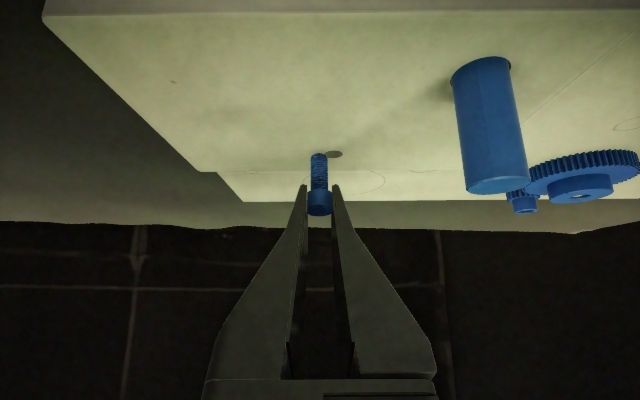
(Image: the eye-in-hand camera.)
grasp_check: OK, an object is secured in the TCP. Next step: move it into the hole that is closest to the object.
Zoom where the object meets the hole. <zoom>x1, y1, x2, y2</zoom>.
<zoom>260, 130, 360, 230</zoom>
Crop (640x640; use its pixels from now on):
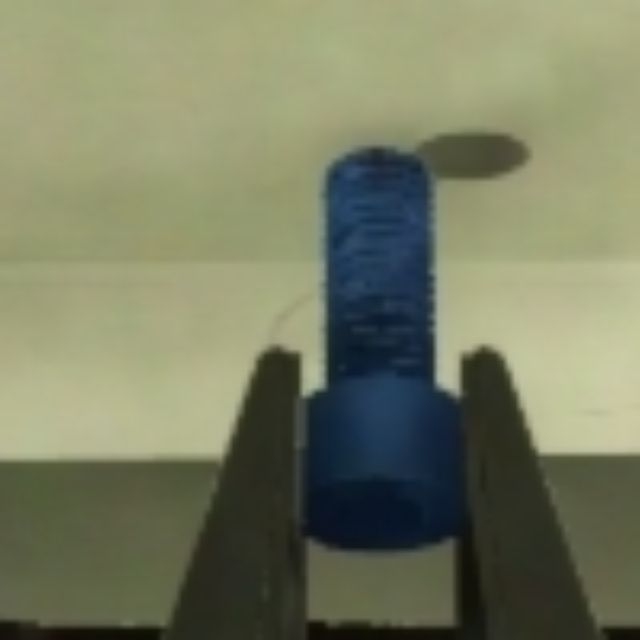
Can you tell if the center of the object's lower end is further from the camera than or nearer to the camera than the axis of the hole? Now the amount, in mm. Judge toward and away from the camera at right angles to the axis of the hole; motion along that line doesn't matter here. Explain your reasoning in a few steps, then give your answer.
Leading end at (378,179), hole at (470,158)
Gap along the axis ≈ 2.2 mm
Pushed straight in, it lands at (377,153)
Its miss has a component of 6.7 px nearer to the camera
Scale that way ≈ 5.35 px/mm
Offset = 6.7 / 5.35 = 1.3 mm
Final answer: 1.3 mm nearer
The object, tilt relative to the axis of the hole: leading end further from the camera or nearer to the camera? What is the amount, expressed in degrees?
12° further
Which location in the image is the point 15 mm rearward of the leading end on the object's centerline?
(381,350)
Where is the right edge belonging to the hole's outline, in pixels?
(529,157)
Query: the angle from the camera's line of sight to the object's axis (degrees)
55
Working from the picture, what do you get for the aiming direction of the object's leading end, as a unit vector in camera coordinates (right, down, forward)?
[-0.02, -0.89, 0.46]
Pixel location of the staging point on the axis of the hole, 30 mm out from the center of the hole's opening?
(478,538)
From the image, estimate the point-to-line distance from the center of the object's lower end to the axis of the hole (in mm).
7.2
